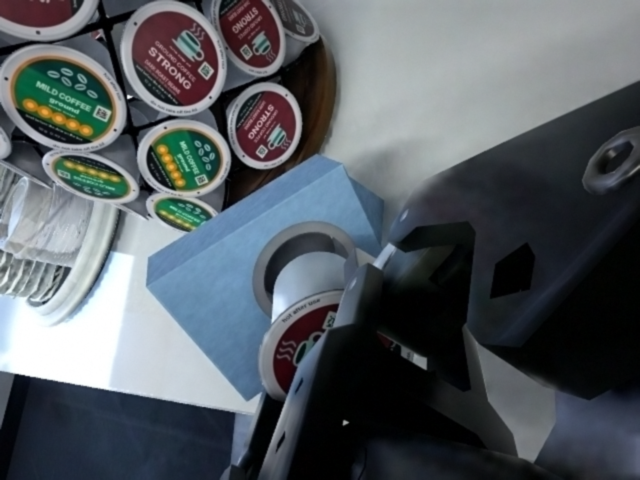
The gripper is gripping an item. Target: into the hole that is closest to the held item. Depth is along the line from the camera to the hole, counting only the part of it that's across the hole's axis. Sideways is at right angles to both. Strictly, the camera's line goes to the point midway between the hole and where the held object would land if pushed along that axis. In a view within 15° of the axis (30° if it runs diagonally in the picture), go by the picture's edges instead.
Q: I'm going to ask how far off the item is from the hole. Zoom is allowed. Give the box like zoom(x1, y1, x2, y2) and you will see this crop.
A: zoom(220, 160, 420, 360)
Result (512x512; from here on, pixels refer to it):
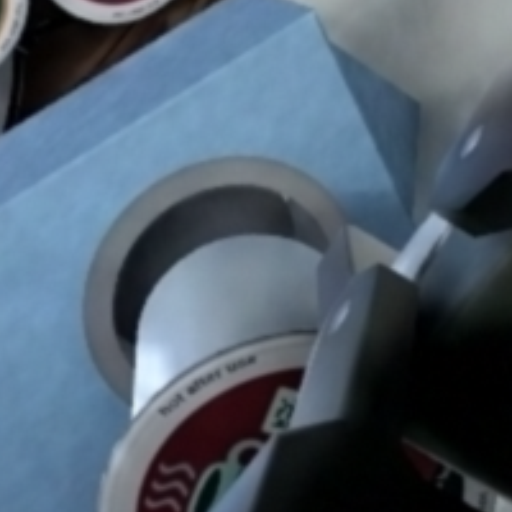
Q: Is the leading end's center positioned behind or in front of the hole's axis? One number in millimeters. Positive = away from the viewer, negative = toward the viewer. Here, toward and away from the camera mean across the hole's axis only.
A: 3.1
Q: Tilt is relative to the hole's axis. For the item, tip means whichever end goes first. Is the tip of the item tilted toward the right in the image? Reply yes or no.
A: yes
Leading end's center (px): (248, 331)
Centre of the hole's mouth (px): (228, 297)
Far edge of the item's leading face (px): (307, 405)
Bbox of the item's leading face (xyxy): [138, 230, 356, 424]
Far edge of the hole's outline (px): (289, 372)
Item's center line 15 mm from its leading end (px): (263, 382)
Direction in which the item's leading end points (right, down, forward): [-0.15, -0.38, 0.91]
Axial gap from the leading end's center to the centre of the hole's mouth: 7.1 mm
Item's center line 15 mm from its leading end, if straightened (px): (284, 375)
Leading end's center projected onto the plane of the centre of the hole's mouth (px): (234, 313)
